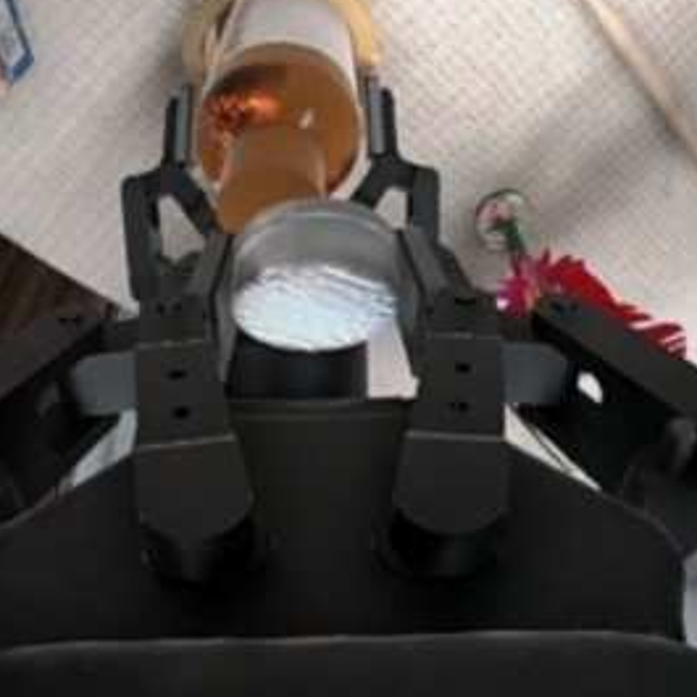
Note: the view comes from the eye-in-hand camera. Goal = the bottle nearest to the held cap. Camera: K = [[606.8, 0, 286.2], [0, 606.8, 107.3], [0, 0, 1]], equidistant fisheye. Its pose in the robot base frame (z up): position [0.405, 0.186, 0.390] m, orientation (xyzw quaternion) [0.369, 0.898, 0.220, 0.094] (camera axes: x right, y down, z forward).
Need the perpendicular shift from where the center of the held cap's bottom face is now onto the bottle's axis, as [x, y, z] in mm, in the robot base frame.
[18.5, 0.7, 0.0]
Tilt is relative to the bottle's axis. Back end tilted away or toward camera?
away
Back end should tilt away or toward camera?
toward
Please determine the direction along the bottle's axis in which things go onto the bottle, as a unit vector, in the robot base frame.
[0.00, 0.00, -1.00]
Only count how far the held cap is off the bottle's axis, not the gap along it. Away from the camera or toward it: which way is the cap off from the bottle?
toward
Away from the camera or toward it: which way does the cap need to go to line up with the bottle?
away
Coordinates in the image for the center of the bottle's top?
[270, 210]
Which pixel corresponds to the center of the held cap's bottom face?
[315, 249]
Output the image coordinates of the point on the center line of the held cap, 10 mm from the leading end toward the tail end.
[316, 282]
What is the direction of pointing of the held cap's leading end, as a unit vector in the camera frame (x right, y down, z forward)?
[0.01, -0.64, 0.77]
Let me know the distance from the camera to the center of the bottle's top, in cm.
18.9 cm
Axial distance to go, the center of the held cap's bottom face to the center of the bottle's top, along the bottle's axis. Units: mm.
34.0 mm
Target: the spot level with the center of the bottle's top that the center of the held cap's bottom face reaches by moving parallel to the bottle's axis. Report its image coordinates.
[312, 174]
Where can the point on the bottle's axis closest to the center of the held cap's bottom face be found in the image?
[266, 287]
